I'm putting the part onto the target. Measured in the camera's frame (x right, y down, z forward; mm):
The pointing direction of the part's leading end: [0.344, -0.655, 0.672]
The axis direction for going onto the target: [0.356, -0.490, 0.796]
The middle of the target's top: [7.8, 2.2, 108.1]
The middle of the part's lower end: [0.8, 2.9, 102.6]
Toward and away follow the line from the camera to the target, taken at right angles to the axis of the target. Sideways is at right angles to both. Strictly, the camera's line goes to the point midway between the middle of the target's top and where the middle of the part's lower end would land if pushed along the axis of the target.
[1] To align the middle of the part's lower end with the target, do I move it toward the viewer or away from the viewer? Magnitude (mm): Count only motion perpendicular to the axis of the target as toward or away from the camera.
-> 0.0 mm

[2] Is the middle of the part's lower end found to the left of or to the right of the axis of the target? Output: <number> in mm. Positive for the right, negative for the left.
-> -5.2

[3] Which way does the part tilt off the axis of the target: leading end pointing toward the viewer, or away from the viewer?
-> Toward
